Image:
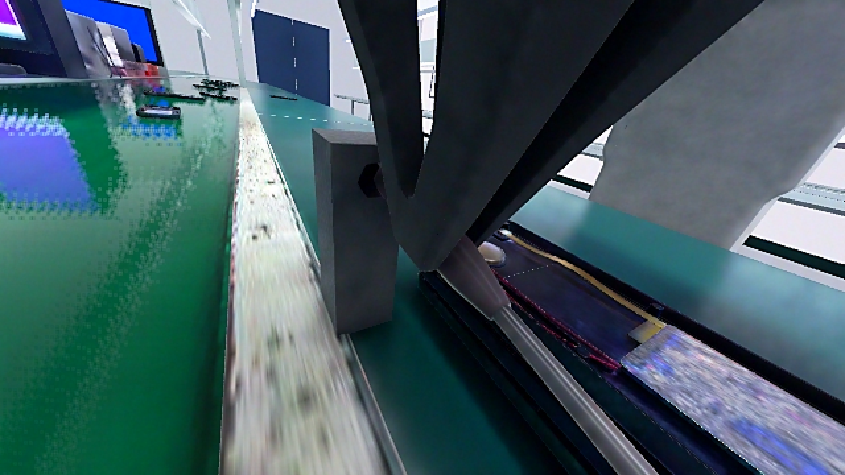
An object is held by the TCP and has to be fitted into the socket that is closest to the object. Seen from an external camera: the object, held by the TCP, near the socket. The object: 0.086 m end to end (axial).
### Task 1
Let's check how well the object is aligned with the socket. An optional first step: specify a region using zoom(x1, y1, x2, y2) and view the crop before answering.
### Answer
zoom(320, 90, 460, 230)
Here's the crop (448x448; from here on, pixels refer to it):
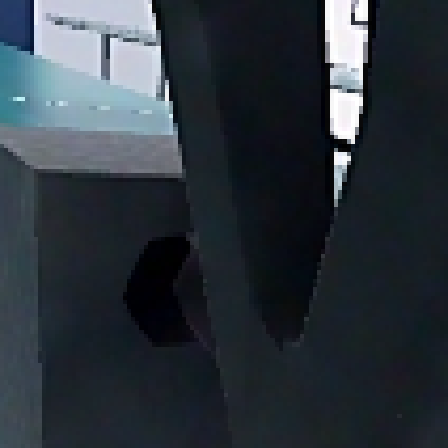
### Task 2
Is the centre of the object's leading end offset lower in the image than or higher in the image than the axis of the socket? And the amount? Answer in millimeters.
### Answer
1.3 mm higher
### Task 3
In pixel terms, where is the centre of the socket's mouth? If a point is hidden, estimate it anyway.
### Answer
(181, 291)
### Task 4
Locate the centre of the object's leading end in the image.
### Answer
(213, 276)
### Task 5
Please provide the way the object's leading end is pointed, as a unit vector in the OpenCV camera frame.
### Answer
[-0.47, -0.61, 0.64]
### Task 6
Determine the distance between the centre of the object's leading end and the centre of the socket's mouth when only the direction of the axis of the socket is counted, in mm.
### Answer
1.3
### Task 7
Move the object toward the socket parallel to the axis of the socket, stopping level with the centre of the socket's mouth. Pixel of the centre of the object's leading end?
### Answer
(208, 272)
